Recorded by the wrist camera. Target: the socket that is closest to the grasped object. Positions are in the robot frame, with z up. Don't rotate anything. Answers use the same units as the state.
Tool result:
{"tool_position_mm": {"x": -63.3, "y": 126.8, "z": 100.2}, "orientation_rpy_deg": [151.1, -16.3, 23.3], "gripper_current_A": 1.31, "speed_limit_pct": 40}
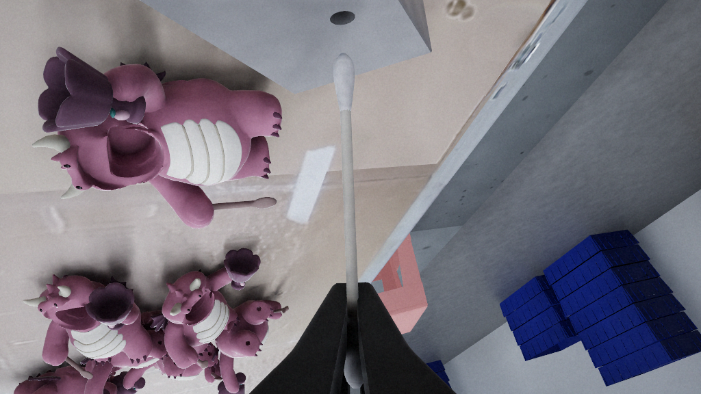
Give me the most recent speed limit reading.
40%
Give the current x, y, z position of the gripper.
{"x": -63.3, "y": 126.8, "z": 100.2}
